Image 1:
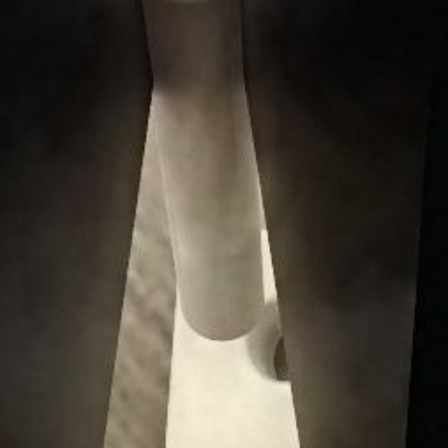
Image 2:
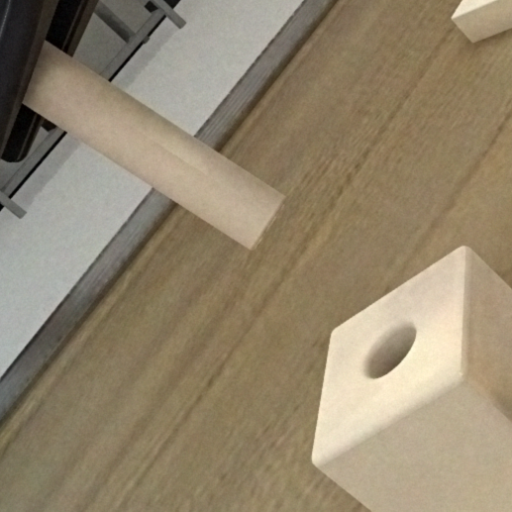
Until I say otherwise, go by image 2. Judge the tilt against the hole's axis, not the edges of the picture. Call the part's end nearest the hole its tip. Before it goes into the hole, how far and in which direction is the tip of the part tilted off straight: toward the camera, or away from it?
21° toward the camera
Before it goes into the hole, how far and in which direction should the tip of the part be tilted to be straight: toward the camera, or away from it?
21° away from the camera
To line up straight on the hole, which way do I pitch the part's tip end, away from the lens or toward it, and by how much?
Away from the lens, 21°
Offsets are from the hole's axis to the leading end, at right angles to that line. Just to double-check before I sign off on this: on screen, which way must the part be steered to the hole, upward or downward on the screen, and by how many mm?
Downward, 2 mm
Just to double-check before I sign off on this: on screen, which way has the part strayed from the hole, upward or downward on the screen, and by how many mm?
Upward, 2 mm
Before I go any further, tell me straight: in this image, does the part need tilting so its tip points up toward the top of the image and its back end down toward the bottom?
No
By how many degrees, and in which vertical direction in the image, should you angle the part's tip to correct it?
9° down
